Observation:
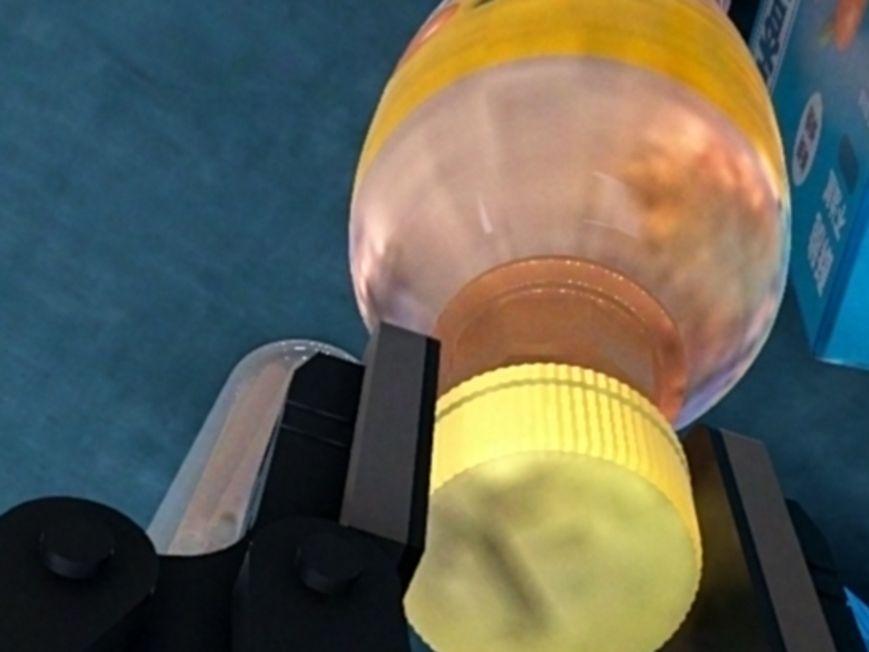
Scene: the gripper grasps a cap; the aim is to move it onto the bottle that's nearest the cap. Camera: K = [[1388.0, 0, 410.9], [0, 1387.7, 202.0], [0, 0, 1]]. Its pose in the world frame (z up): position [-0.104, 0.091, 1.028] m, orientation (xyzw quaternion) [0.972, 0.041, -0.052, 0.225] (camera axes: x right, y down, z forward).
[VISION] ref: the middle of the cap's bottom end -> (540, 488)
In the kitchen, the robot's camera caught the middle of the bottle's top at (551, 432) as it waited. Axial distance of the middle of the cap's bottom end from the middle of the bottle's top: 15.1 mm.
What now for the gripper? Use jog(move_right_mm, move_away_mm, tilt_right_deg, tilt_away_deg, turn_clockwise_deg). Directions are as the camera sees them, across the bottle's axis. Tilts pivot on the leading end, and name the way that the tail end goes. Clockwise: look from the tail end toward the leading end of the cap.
jog(0.8, 3.5, -5, 1, 0)

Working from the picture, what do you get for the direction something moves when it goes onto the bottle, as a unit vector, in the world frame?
[0.00, 0.00, -1.00]

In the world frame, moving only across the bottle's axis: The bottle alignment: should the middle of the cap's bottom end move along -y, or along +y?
-y

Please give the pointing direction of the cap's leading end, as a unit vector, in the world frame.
[-0.08, -0.03, -1.00]

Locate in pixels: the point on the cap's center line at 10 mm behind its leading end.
(545, 550)

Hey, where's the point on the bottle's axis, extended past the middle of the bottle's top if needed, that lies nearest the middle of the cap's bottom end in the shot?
(546, 515)

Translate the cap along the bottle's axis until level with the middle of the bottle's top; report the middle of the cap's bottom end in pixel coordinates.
(545, 406)
